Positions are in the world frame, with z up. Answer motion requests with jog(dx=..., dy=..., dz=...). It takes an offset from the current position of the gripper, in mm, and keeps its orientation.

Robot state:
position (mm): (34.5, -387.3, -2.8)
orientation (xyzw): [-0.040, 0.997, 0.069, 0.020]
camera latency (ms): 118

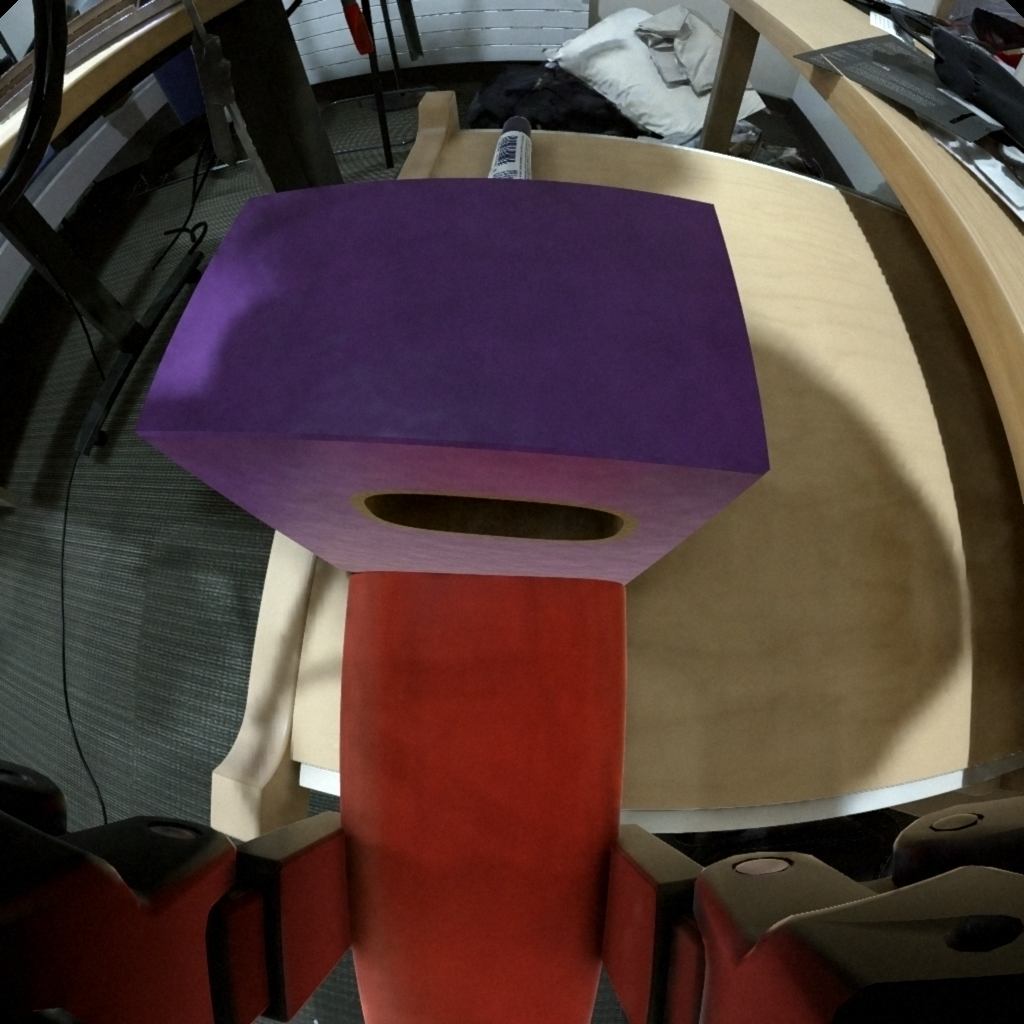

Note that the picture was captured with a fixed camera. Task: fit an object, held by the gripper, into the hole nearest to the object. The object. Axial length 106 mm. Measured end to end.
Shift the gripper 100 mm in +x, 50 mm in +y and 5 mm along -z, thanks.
jog(dx=100.0, dy=50.0, dz=-5.0)
